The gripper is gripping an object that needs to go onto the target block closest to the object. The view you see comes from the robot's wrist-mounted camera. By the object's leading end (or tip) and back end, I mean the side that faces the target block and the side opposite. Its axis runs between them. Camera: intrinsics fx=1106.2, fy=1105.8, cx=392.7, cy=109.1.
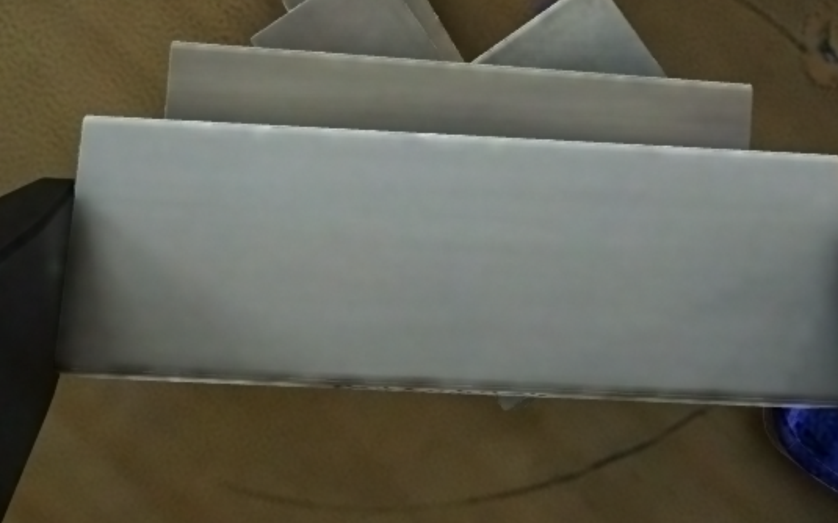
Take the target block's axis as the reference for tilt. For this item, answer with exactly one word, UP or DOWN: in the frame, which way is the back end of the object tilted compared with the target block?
UP
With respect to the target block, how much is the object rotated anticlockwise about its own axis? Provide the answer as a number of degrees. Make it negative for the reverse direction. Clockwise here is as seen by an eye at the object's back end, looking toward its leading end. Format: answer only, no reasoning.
1.2
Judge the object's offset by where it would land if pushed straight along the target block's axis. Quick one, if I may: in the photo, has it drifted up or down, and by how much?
Down, 13.1 mm
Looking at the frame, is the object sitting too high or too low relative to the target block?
Too low
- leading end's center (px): (450, 276)
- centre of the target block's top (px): (458, 157)
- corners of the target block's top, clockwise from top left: (168, 37), (756, 81), (746, 276), (151, 235)
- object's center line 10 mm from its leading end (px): (460, 263)
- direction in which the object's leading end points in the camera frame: [-0.06, 0.27, 0.96]
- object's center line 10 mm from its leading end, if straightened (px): (459, 285)
